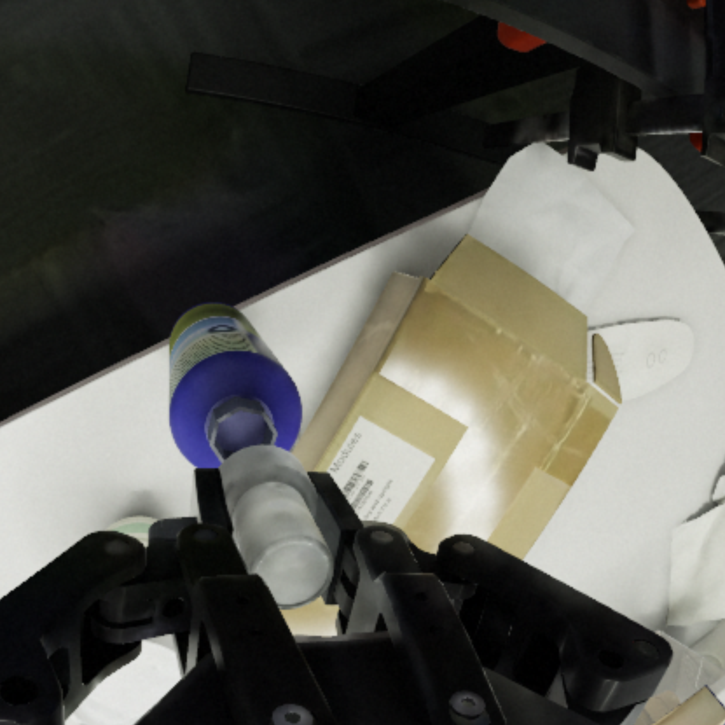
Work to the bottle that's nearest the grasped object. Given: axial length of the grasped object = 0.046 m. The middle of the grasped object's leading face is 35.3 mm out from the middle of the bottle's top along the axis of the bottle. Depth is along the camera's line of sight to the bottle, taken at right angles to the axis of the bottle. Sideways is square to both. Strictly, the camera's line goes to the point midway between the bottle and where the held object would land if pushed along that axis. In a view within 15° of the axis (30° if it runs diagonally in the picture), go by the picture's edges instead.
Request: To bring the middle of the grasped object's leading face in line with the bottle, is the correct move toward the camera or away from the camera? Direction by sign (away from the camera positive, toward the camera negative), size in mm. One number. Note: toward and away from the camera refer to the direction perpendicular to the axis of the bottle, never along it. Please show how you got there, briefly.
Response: Leading end at [259, 491], bottle at [243, 439]
Gap along the axis ≈ 35.3 mm
Pushed straight on, it lands at [244, 446]
Its miss has a component of 6.7 px away from the camera
Scale that way ≈ 2.71 px/mm
Offset = 6.7 / 2.71 = 2.5 mm
Answer: -2.5
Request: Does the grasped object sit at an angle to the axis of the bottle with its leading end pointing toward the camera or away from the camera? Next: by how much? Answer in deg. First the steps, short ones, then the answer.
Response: If it were straight, the grasped object would be seen about 28° from end-on
It's seen about 26° from end-on
Its back end leans 28 - 26 = 2° toward the camera, so its leading end points away from the camera
Answer: away, 2°
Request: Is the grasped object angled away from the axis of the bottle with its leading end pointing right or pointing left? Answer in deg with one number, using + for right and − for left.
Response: -2
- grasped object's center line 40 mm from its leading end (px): [288, 561]
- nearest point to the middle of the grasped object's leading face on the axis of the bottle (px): [259, 484]
